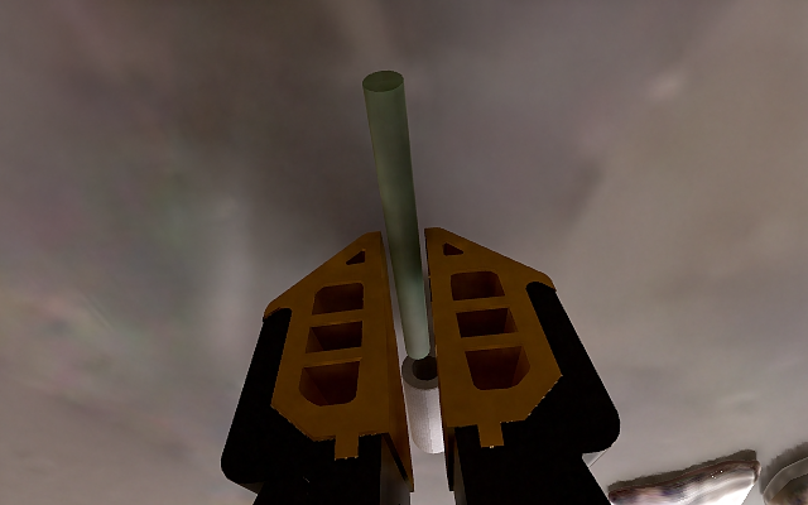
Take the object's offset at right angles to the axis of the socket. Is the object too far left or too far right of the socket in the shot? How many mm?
Left, 2.1 mm
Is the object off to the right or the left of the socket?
It's off to the left.
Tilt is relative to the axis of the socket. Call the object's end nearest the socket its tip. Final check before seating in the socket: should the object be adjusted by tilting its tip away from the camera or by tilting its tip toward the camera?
It should be adjusted by tilting its tip 6° toward the camera.
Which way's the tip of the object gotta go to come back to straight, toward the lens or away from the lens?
Toward
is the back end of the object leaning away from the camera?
no
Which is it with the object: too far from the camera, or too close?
Too close to the camera, 1.8 mm.
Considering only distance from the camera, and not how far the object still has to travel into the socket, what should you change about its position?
Move it farther from the camera
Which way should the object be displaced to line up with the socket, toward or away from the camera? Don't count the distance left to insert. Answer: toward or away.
away
